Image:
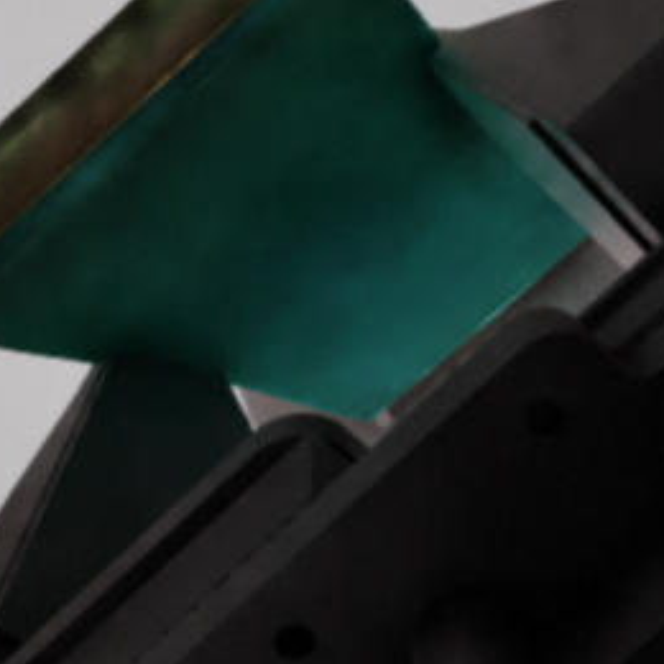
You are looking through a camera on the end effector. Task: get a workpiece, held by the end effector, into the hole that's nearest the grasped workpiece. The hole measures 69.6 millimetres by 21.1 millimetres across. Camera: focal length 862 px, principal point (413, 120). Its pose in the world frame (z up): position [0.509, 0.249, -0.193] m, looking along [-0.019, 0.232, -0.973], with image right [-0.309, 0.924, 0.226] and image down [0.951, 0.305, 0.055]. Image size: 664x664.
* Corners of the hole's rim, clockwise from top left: (327, 354), (548, 155), (612, 224), (381, 429)
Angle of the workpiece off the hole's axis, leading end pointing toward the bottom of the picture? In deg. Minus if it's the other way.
10.7
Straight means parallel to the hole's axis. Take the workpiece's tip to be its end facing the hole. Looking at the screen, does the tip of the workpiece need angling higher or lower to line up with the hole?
Higher
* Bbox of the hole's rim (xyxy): [327, 155, 612, 429]
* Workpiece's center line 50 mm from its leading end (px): (354, 229)
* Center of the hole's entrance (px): (466, 291)
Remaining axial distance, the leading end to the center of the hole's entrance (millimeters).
Hard to tell when looking along the axis: about 0 to 12 mm. A look from the side would settle it.
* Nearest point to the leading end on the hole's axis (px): (462, 290)
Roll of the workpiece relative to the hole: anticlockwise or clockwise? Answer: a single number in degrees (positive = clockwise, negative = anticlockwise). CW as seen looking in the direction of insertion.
1.4
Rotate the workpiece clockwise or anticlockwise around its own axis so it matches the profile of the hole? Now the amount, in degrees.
Anticlockwise, 1.4 degrees
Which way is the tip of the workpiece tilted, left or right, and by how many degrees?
Right, 10.5 degrees
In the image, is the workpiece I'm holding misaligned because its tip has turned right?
Yes
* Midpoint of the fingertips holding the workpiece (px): (303, 181)
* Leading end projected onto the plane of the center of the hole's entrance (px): (465, 290)
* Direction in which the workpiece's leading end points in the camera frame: [0.43, 0.38, 0.82]
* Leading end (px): (461, 290)
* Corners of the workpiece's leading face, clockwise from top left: (329, 352), (550, 160), (606, 222), (370, 424)
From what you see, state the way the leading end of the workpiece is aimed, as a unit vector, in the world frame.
[0.21, 0.70, -0.68]
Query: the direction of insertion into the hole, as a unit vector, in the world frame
[0.11, 0.52, -0.85]
